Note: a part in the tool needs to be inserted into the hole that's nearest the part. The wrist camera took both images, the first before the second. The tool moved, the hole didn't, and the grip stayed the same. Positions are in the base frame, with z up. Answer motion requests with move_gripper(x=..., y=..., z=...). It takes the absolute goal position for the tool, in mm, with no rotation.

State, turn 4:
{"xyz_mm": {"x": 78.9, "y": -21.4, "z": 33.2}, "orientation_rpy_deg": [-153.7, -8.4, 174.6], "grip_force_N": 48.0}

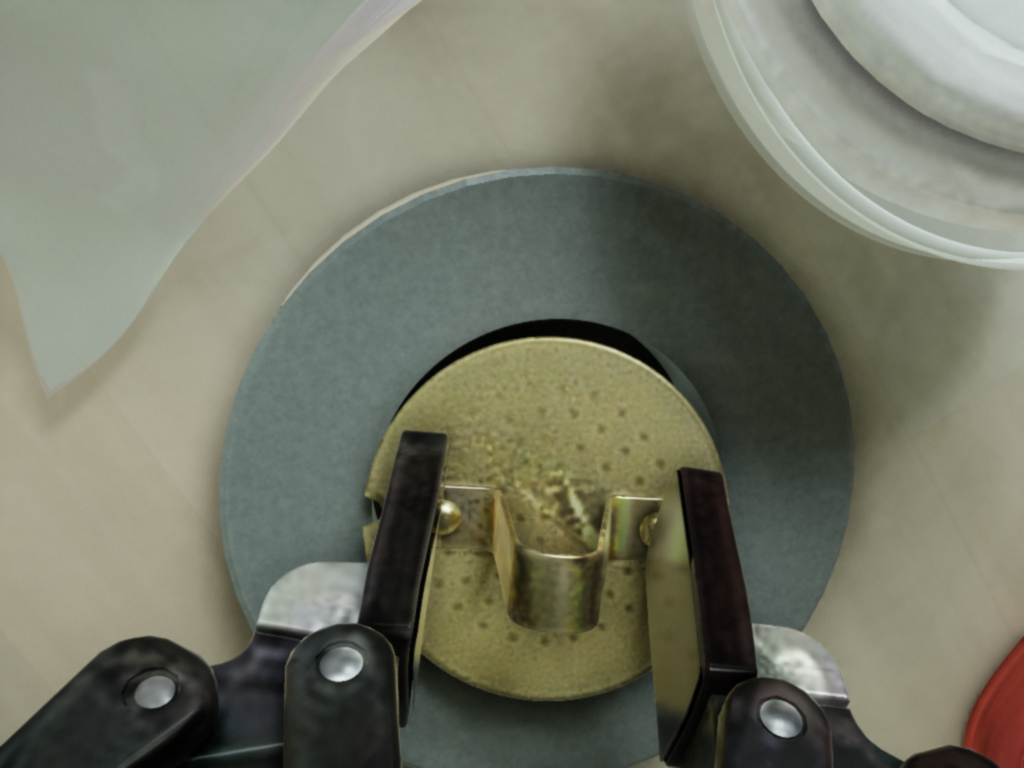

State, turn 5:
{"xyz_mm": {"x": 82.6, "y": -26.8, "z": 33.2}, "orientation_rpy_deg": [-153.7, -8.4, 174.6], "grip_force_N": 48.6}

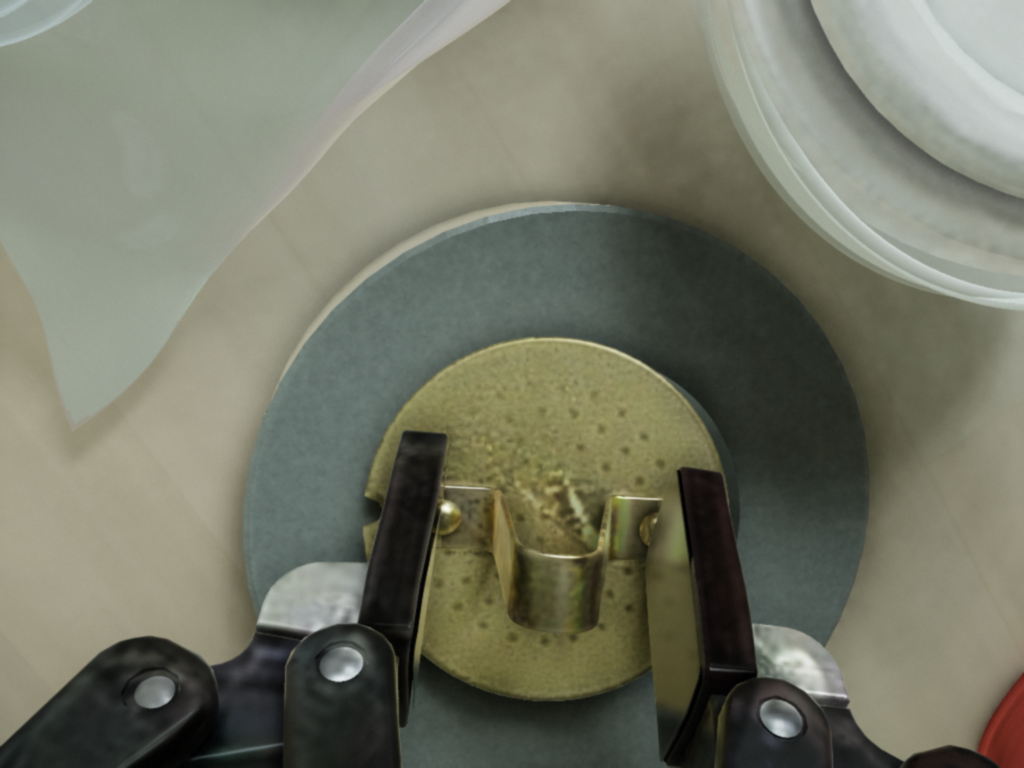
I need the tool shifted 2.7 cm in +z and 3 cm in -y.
move_gripper(x=82.6, y=-56.8, z=60.2)

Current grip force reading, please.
48.6 N
